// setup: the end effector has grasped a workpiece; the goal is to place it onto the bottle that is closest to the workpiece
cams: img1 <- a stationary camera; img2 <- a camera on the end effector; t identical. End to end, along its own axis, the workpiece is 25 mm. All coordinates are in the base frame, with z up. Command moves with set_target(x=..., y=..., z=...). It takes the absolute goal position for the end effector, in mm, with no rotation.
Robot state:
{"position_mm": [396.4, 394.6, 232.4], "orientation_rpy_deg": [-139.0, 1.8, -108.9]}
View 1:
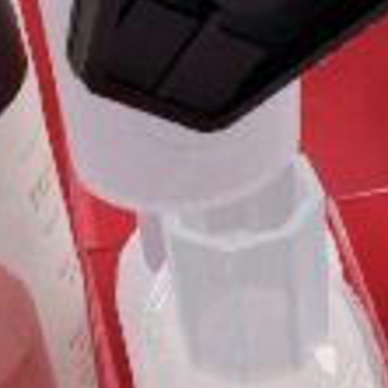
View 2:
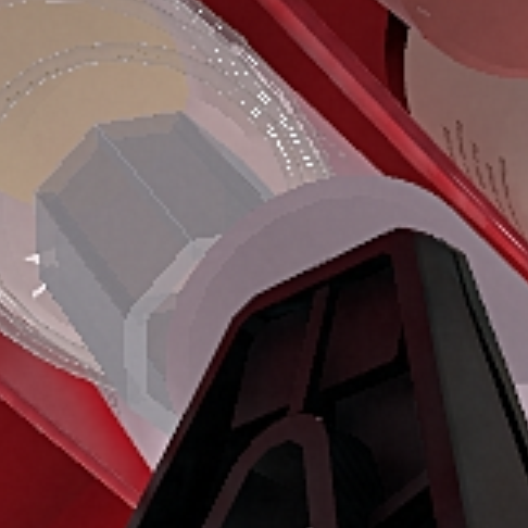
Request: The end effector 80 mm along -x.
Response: set_target(x=316.4, y=394.6, z=232.4)

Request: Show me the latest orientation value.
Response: [-139.0, 1.8, -108.9]

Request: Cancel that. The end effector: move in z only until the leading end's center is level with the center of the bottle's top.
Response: set_target(x=396.4, y=394.6, z=222.7)
